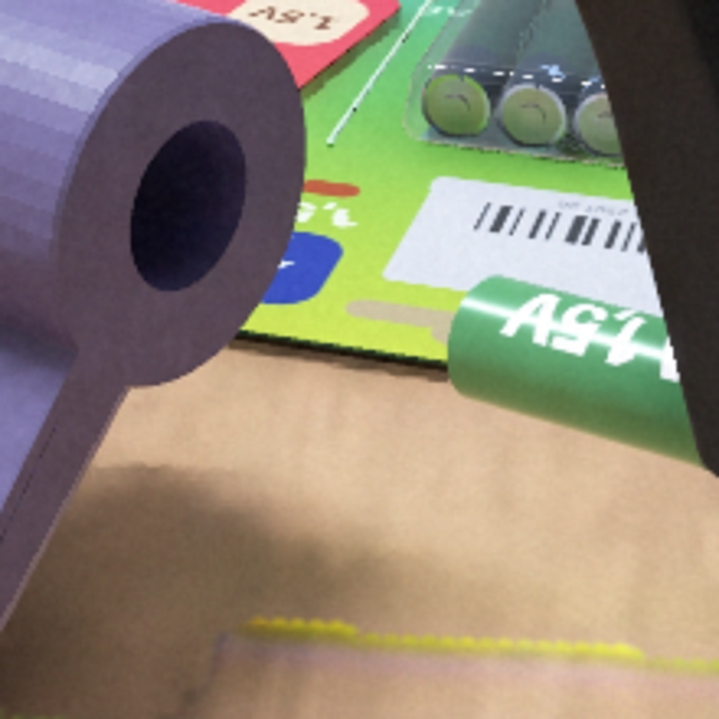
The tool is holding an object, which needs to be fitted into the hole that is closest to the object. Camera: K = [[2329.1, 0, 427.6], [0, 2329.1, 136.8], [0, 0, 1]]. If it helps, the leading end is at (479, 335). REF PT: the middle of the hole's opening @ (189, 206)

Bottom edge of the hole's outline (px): (159, 290)
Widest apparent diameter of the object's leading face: 128 px
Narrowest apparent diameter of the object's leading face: 65 px
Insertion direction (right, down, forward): [-0.81, -0.25, 0.52]
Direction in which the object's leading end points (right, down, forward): [-0.82, -0.18, 0.55]
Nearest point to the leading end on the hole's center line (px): (511, 318)
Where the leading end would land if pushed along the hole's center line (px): (155, 220)
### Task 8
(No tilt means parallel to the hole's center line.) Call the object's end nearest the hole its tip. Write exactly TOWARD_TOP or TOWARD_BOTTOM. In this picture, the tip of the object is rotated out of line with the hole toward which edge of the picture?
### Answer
TOWARD_BOTTOM
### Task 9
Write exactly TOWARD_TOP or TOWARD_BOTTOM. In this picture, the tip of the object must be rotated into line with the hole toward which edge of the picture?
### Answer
TOWARD_TOP
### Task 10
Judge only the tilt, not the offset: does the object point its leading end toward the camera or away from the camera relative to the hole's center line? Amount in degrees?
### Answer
1.8 degrees away
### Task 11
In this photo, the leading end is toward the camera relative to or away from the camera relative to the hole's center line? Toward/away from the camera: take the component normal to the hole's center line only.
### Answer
Toward
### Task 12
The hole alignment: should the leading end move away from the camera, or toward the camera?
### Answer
Away
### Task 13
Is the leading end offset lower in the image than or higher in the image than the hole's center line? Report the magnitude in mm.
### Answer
2.2 mm lower
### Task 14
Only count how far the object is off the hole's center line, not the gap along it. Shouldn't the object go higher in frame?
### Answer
Yes
